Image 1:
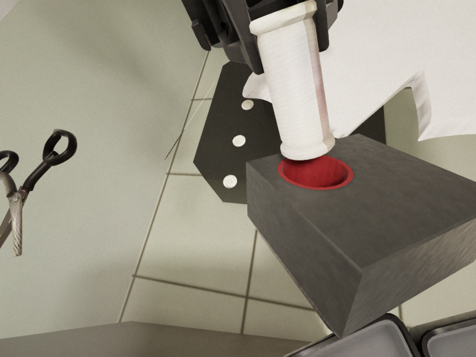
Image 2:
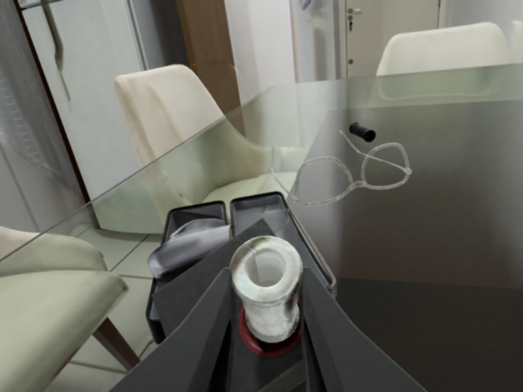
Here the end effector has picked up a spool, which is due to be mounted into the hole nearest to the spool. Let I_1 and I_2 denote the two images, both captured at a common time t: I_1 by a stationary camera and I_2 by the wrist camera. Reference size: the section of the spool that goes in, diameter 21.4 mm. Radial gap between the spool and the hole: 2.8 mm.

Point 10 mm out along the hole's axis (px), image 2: (263, 311)
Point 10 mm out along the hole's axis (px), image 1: (316, 148)
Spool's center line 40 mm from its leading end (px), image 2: (265, 280)
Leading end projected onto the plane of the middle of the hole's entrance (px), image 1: (305, 167)
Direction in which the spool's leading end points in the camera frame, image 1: [0.29, 0.84, 0.47]
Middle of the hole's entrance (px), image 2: (271, 318)
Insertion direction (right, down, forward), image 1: [0.04, 0.85, 0.52]
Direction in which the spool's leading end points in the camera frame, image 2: [0.08, 0.55, 0.83]
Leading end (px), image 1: (307, 148)
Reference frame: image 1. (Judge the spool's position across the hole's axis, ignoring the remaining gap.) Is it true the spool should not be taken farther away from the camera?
Yes
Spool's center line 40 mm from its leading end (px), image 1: (288, 42)
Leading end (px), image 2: (272, 315)
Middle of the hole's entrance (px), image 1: (314, 169)
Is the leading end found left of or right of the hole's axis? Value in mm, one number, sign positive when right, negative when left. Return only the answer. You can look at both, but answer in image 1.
-3.7
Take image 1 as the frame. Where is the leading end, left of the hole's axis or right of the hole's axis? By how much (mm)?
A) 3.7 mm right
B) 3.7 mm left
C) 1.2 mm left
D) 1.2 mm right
B
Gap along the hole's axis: 9.2 mm
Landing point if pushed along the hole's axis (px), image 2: (279, 320)
